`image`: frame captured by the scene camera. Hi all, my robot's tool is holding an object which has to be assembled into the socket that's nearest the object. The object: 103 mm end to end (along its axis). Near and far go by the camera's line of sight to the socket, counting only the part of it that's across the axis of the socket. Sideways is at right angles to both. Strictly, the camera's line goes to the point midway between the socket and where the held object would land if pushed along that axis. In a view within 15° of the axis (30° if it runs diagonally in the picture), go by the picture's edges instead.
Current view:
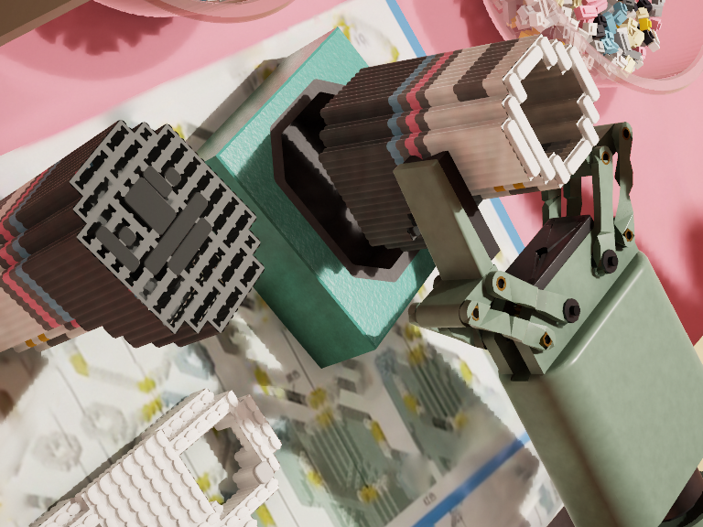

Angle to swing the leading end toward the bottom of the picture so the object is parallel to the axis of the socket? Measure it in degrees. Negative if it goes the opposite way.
12
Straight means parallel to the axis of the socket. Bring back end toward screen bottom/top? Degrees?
Toward screen top, 12°
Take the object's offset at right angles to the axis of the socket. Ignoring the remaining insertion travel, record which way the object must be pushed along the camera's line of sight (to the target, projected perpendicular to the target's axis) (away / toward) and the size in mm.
Toward, 2.5 mm
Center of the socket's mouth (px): (355, 180)
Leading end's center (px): (383, 160)
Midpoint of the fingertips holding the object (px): (461, 95)
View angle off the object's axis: 46°
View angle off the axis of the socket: 45°
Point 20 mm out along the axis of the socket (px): (383, 166)
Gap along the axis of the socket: 18.9 mm
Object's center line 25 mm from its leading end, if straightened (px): (420, 142)
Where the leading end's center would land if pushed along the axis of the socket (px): (356, 173)
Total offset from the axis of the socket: 3.6 mm
